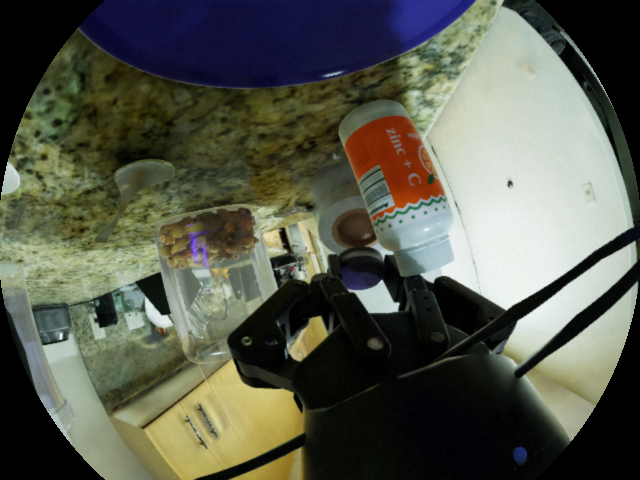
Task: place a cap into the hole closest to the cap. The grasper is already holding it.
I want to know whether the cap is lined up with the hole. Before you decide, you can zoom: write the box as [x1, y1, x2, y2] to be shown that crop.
[280, 180, 400, 300]
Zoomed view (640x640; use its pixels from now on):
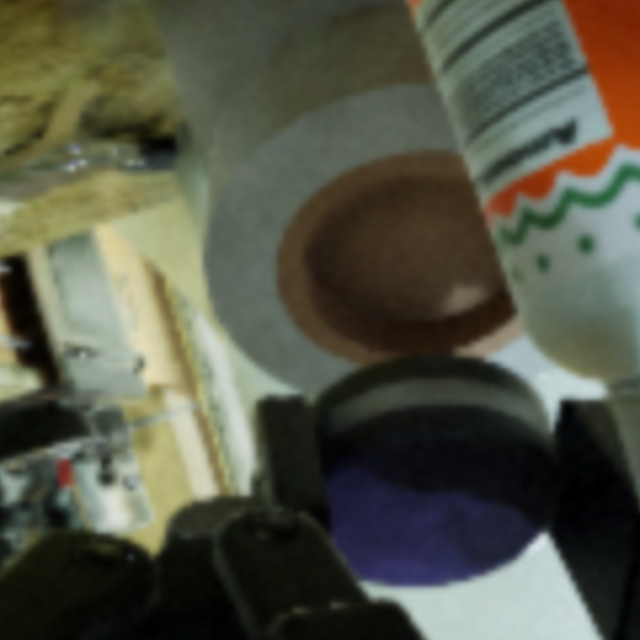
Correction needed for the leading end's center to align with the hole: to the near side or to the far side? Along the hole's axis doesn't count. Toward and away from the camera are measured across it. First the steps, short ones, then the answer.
Leading end at (421, 441), hole at (422, 270)
Gap along the axis ≈ 31.7 mm
Pushed straight in, it lands at (405, 299)
Its miss has a component of 25.7 px to the far side
Scale that way ≈ 4.34 px/mm
Offset = 25.7 / 4.34 = 5.9 mm
=> near side
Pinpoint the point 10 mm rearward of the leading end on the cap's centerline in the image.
(428, 493)
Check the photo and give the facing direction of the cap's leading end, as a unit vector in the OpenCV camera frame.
[0.02, -0.70, 0.71]
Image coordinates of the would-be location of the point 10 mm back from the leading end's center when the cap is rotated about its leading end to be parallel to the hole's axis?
(427, 493)
